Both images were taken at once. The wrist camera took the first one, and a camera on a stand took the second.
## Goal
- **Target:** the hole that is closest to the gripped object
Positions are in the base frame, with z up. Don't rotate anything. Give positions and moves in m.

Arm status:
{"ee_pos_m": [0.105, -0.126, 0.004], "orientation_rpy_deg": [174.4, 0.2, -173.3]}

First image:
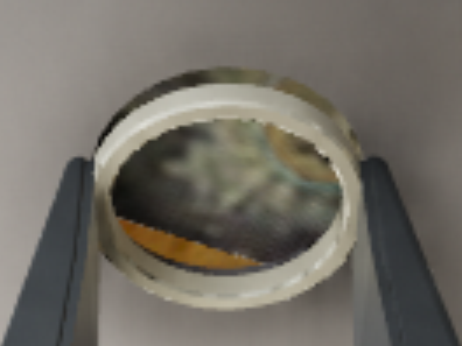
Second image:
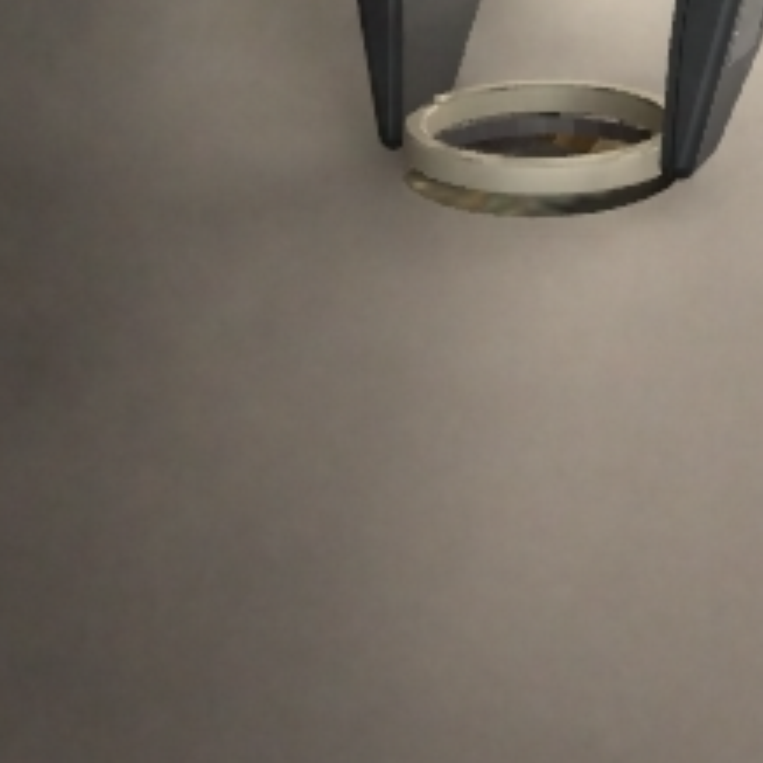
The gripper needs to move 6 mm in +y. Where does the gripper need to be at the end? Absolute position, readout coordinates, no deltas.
[0.105, -0.120, 0.004]

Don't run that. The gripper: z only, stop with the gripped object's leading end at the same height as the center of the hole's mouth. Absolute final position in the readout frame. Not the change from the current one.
[0.105, -0.126, 0.002]
